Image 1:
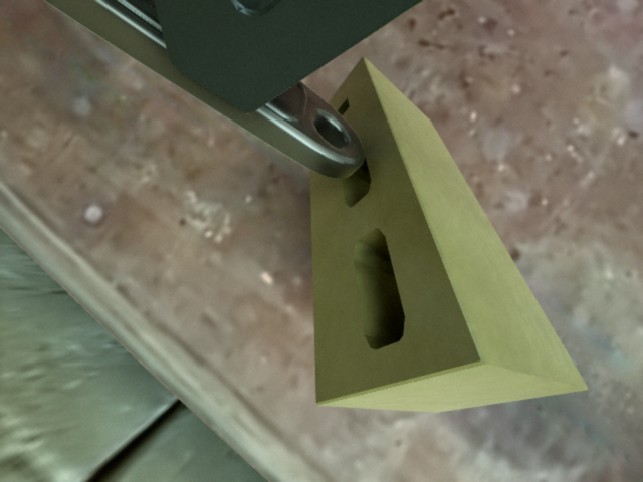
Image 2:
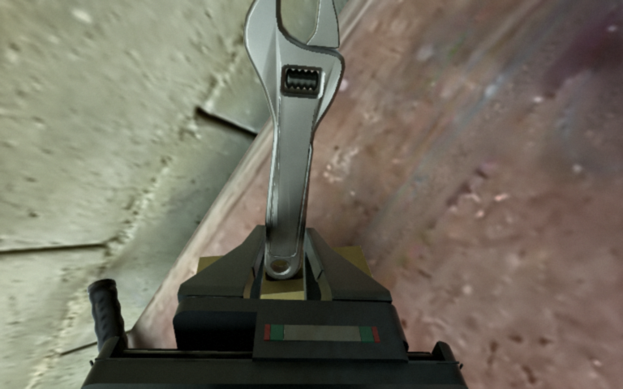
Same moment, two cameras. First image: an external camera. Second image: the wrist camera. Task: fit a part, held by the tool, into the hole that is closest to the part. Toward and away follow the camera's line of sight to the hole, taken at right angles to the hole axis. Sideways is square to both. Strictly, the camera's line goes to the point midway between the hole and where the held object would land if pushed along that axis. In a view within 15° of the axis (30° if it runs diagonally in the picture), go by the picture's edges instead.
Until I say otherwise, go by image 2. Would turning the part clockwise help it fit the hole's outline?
No.
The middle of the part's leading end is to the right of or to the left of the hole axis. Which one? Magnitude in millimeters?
2.9 mm left
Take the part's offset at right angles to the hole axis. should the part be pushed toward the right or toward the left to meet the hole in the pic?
toward the right
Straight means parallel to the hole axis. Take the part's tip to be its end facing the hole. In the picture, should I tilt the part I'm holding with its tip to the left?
No
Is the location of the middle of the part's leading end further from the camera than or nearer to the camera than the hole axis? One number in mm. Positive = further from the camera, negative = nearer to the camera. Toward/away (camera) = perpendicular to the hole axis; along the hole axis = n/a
-4.7
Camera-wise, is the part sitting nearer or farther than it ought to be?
nearer
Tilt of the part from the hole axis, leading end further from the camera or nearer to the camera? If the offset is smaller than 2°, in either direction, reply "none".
none
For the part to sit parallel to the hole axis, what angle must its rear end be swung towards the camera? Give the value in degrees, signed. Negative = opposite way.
1
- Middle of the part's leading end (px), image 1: (359, 162)
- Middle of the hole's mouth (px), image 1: (353, 170)
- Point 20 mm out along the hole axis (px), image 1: (296, 133)
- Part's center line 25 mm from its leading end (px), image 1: (279, 105)
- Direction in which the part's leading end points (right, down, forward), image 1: [0.80, 0.40, 0.44]
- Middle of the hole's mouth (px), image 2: (285, 274)
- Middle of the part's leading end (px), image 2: (280, 277)
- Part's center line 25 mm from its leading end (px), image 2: (283, 247)
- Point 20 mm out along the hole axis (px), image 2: (285, 251)
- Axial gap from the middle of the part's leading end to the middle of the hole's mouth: 2.5 mm
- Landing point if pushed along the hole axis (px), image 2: (280, 279)
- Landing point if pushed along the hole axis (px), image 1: (365, 167)
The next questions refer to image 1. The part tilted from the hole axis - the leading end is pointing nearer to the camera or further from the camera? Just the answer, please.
Nearer
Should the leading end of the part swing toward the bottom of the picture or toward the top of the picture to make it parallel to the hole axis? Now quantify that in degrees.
1° up
